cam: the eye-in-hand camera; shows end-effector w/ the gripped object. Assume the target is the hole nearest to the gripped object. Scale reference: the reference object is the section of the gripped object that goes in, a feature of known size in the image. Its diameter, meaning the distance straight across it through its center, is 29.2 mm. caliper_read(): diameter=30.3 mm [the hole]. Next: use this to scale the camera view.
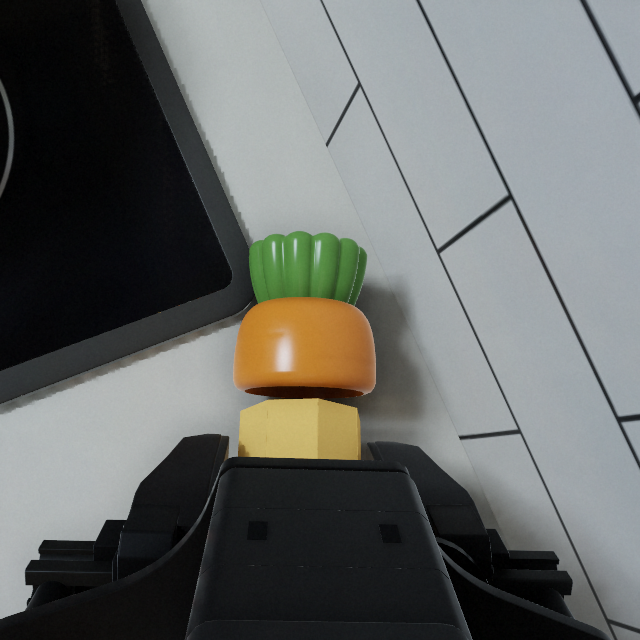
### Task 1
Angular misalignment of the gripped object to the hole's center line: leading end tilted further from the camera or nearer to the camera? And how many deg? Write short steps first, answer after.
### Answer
If it were straight, the gripped object would be seen about 86° from end-on
It's seen about 74° from end-on
Its tail end leans 86 - 74 = 12° nearer to the camera, so its leading end points further from the camera
Answer: further, 12°
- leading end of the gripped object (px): (301, 415)
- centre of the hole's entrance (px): (304, 392)
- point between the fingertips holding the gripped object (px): (300, 490)
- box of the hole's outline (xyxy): [244, 385, 364, 398]
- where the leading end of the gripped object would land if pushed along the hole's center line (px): (302, 392)
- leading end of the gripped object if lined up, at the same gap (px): (303, 415)
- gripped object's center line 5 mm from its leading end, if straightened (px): (301, 435)
